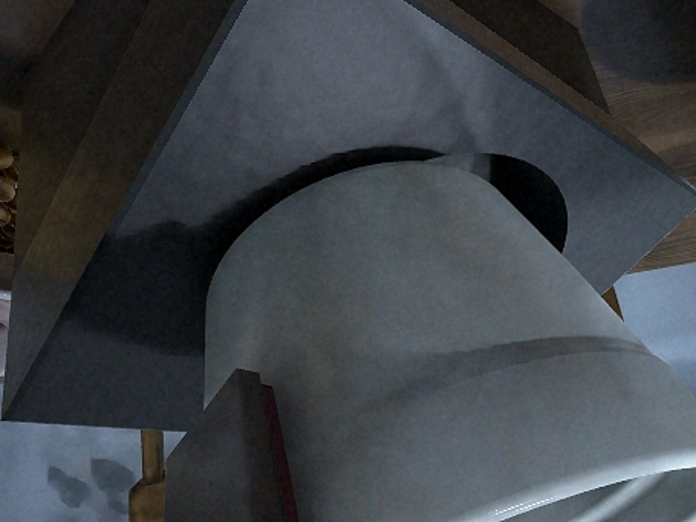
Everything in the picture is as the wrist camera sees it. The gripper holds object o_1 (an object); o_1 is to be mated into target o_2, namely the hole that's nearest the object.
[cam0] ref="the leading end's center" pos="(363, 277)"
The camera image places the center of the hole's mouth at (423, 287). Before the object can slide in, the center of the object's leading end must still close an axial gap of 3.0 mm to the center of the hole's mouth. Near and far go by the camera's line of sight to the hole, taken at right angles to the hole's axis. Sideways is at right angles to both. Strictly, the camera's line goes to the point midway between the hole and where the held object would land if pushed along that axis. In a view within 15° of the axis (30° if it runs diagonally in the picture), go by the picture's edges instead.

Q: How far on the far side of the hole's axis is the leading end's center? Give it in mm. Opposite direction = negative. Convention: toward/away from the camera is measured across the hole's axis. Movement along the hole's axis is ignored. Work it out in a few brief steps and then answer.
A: Leading end at (363, 277), hole at (423, 287)
Gap along the axis ≈ 3.0 mm
Pushed straight in, it lands at (359, 268)
Its miss has a component of 46.2 px closer to the camera
Scale that way ≈ 2.56 px/mm
Offset = 46.2 / 2.56 = 18.0 mm
Final answer: -18.0

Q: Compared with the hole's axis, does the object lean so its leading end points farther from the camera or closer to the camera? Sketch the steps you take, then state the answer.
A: Leading end at (363, 277)
50 mm back along its center line: (451, 494)
If it were straight, that would be at (461, 483)
The difference has a component of 5.1 px farther from the camera
At about 2.11 px/mm, that's 5.1 / 2.11 = 2.4 mm
Its back end leans asin(2.4 / 50) = 3° that way, so its leading end points closer to the camera
Final answer: closer

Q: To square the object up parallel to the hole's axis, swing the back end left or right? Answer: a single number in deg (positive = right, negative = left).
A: 3

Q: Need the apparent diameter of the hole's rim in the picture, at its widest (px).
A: 328 px

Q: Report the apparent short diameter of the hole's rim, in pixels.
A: 196 px

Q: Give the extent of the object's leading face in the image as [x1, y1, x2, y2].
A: [207, 156, 505, 366]

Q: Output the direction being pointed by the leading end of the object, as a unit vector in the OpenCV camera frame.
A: [-0.29, -0.70, 0.65]

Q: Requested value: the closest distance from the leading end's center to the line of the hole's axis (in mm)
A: 21.4 mm
